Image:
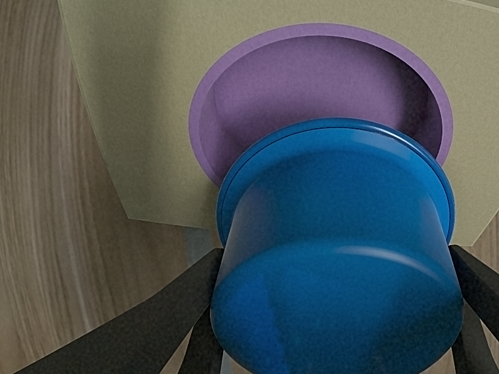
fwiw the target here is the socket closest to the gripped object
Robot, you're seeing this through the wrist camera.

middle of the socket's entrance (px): [320, 147]
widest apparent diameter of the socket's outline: 243 px
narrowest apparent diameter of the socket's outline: 184 px
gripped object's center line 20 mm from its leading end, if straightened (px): [336, 281]
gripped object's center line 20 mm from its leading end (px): [336, 270]
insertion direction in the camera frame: [0.00, -0.70, 0.71]
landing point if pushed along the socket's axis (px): [335, 185]
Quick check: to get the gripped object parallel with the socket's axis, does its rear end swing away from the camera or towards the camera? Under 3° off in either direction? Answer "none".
away
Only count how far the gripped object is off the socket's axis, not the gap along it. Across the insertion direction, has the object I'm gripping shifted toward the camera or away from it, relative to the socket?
It has shifted away from the camera.
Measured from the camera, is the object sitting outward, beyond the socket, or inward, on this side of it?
Outward
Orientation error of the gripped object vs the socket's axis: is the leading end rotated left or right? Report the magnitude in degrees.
0°
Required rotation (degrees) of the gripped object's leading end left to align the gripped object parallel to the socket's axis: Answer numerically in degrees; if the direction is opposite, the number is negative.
0
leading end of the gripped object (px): [335, 229]
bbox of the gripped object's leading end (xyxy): [217, 116, 453, 306]
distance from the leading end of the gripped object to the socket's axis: 20.1 mm
